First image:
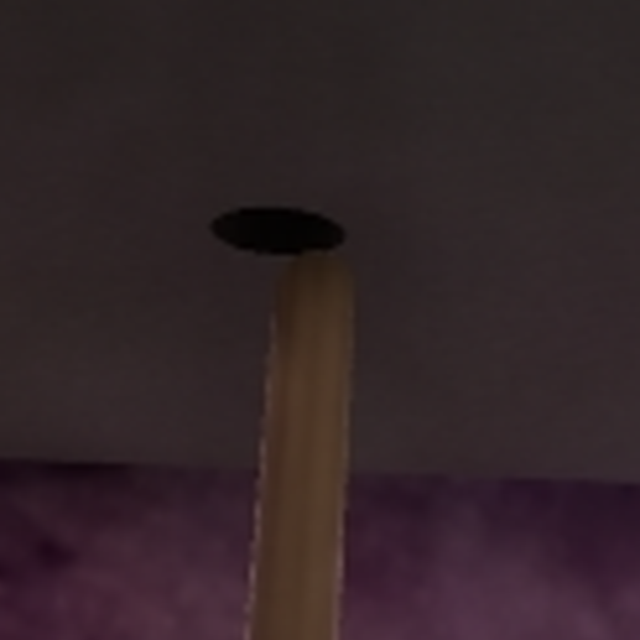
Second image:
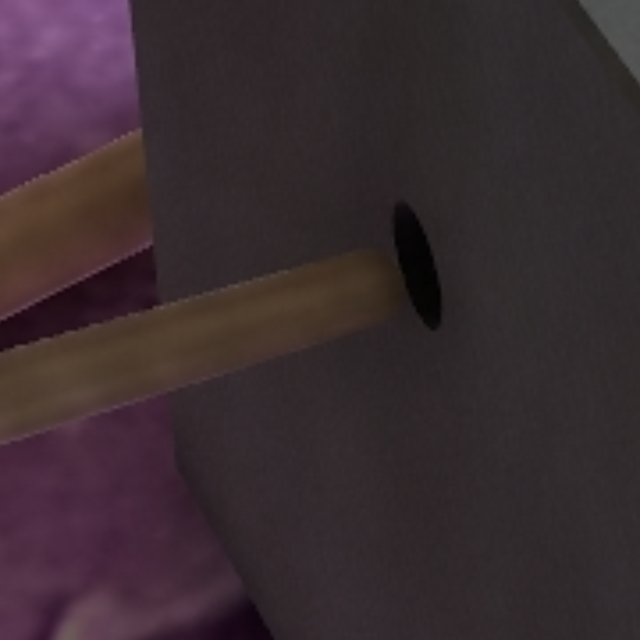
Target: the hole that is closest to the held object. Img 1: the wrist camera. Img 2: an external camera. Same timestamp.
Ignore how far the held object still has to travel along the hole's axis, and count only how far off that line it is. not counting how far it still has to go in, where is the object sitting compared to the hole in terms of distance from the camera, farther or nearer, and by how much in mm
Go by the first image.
nearer, 1.9 mm
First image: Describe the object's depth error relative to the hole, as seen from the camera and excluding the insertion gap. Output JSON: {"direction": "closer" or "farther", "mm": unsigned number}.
{"direction": "closer", "mm": 1.9}
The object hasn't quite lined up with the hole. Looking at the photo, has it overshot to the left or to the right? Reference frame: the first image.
It has overshot to the right.
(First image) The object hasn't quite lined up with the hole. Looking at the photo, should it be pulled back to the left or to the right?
It should be pulled back to the left.
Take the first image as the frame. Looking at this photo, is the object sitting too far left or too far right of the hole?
It's sitting too far right.
